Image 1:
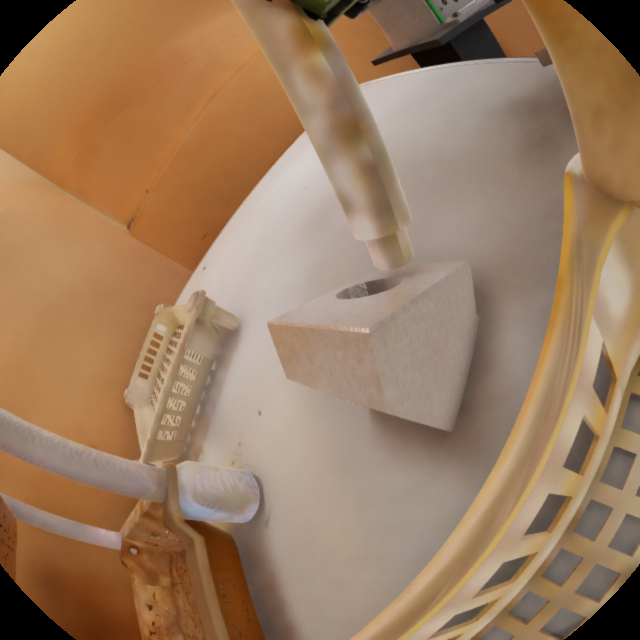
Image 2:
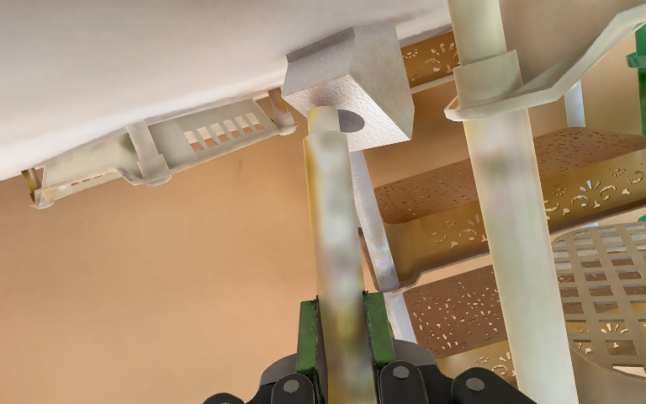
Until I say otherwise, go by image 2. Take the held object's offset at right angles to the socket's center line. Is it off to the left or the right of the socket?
left

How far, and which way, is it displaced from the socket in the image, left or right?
10.2 mm left

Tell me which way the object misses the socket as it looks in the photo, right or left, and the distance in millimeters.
Left, 10.2 millimeters

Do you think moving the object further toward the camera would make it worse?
Yes

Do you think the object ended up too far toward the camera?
Yes

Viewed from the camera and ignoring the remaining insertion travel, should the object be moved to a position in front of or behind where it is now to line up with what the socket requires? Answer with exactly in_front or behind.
behind

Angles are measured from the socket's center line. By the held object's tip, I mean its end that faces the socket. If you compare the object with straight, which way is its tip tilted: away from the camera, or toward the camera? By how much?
Toward the camera, 9.0 degrees

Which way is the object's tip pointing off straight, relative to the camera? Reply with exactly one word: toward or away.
toward

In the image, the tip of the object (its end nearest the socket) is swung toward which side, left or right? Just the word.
left

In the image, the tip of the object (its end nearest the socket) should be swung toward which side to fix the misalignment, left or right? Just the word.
right

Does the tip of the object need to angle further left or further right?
Further right
